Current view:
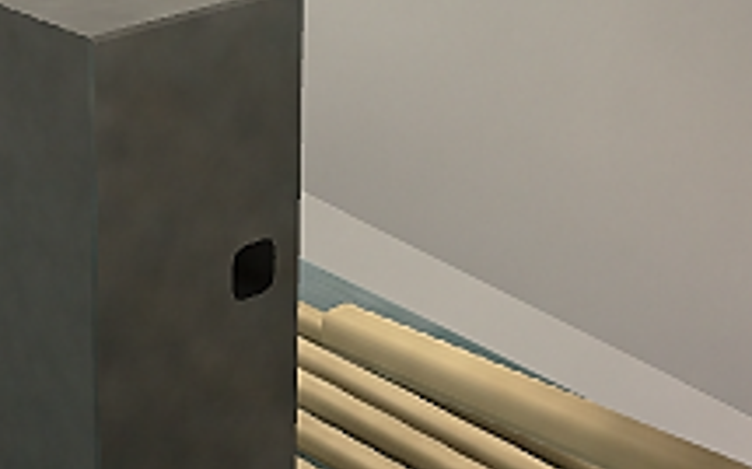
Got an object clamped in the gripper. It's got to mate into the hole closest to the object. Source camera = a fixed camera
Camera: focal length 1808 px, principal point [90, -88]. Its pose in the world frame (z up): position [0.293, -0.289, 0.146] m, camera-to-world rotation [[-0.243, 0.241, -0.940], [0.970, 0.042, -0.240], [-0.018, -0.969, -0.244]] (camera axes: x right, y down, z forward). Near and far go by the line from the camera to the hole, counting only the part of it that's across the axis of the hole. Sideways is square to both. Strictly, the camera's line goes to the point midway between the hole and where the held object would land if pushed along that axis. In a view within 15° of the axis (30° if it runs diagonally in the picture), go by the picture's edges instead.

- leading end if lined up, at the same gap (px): [348, 314]
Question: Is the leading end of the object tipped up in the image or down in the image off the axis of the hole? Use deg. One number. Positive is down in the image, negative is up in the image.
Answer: 3
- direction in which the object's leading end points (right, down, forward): [-0.63, -0.13, 0.77]
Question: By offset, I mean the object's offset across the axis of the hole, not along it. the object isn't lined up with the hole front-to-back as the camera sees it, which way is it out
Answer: forward, toward the camera
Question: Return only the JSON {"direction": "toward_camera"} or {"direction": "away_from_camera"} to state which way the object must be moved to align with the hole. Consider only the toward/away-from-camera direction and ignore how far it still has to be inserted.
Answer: {"direction": "away_from_camera"}
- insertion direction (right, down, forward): [-0.62, -0.18, 0.76]
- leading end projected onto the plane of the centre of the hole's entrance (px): [240, 279]
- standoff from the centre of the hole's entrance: 17.6 mm
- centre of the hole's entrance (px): [253, 269]
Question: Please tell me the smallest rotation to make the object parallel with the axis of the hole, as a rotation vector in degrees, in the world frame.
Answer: [-2, 2, 0]
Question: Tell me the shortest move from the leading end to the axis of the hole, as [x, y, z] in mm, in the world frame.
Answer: [-2.0, 1.5, 0.7]
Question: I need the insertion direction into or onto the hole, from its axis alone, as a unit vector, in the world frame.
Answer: [-0.61, -0.80, 0.00]
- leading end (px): [334, 325]
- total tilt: 3°
